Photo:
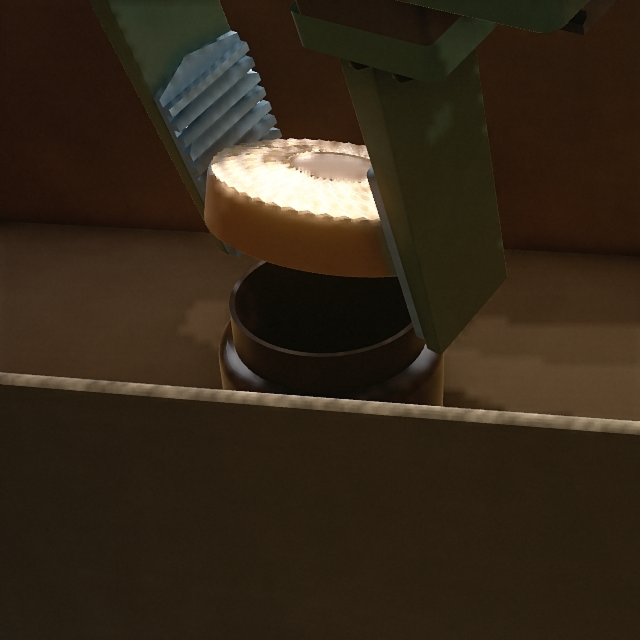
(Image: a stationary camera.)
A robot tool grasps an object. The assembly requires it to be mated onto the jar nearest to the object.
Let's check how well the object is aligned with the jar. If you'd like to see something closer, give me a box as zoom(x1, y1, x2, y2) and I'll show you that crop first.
zoom(100, 110, 460, 470)
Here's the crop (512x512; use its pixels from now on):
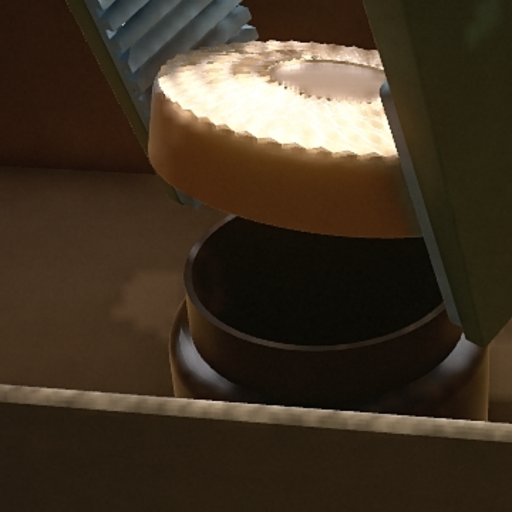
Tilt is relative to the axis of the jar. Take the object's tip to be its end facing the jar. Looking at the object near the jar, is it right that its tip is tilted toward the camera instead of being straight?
Yes
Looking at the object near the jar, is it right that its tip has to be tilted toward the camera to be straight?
No
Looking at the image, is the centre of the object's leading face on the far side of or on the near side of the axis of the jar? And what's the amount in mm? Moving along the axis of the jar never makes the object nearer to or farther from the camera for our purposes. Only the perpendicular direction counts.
near side, 7.1 mm
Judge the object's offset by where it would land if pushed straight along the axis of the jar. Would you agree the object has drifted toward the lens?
Yes
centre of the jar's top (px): (324, 264)
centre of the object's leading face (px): (329, 168)
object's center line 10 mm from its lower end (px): (337, 104)
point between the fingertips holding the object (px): (359, 212)
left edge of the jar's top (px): (182, 271)
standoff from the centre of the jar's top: 22.4 mm
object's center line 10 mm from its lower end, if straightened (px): (326, 109)
